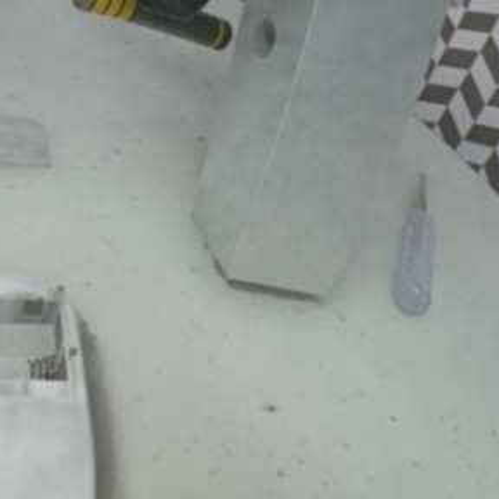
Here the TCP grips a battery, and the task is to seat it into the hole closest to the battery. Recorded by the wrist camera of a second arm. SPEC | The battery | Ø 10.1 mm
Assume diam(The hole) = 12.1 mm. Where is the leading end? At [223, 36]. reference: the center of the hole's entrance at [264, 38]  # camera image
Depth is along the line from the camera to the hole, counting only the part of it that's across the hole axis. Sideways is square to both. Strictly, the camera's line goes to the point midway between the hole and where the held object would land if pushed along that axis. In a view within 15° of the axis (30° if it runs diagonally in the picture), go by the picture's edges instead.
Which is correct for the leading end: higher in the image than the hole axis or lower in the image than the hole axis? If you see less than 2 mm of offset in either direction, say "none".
Lower
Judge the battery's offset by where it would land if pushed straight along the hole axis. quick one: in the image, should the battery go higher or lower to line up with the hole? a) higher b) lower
a
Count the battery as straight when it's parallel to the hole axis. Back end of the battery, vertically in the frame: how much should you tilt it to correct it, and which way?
6°, down
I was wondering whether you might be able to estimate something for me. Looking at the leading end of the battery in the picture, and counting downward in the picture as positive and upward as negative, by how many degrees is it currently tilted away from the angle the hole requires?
+6°
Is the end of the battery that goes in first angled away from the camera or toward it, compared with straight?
away
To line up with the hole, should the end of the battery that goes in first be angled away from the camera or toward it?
toward
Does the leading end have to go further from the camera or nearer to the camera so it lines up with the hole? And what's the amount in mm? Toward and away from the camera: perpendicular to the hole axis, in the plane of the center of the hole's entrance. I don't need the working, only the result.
7 mm nearer
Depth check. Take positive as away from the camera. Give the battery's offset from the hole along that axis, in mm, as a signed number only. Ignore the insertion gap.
+7
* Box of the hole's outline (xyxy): [253, 18, 275, 58]
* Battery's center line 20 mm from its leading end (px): [161, 14]
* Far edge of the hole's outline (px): [254, 35]
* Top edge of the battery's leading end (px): [227, 20]
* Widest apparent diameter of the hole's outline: 40 px
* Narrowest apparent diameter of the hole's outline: 21 px
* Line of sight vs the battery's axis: 53°
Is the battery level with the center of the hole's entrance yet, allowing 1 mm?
No
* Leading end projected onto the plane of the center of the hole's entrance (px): [251, 44]
